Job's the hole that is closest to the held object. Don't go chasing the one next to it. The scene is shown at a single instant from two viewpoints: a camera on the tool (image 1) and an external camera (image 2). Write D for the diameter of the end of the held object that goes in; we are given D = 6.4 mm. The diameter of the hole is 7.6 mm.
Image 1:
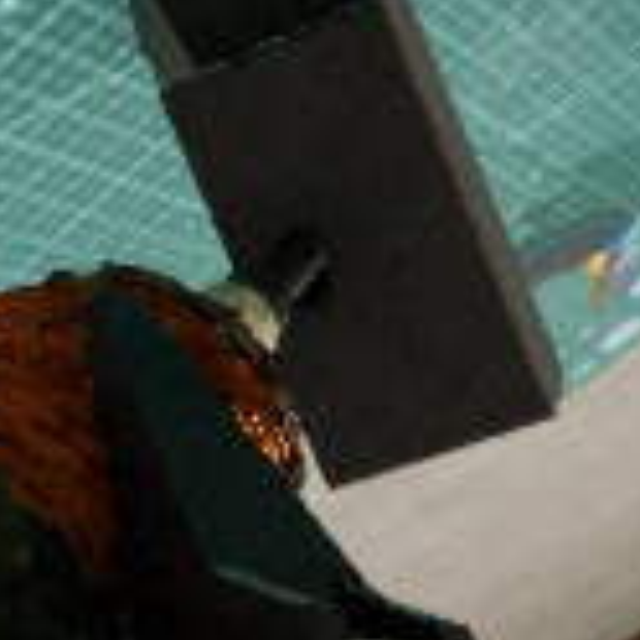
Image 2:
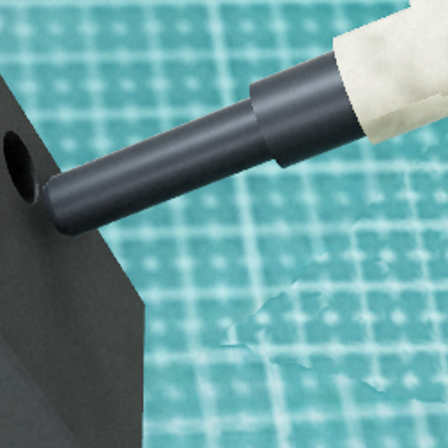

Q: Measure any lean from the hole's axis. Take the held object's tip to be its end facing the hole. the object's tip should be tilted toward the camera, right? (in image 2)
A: no

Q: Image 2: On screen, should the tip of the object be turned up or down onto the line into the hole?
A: up

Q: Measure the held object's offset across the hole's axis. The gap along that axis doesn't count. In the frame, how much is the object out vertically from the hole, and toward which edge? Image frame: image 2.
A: 5.1 mm, toward the bottom edge

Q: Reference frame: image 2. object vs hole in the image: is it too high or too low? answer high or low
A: low

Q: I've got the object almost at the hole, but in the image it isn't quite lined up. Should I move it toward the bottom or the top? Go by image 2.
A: top
